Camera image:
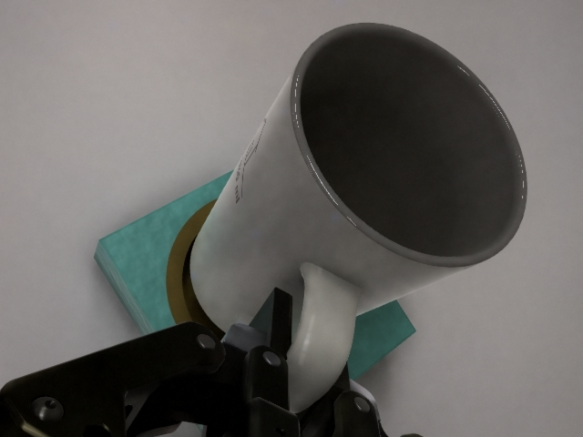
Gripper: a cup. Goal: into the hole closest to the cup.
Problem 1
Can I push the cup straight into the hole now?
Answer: No. Swing the cup's back end 3.7° left and 7.8° down in the image, pivoting on its leading end. Shift the cup 3.0 mm right and 2.1 mm down in the image. Then push it straight in.
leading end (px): [261, 273]
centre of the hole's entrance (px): [262, 281]
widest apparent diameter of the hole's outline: 161 px
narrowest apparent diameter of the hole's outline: 150 px
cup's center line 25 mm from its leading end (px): [282, 254]
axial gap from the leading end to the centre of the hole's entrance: 8.0 mm
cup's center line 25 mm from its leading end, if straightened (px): [279, 261]
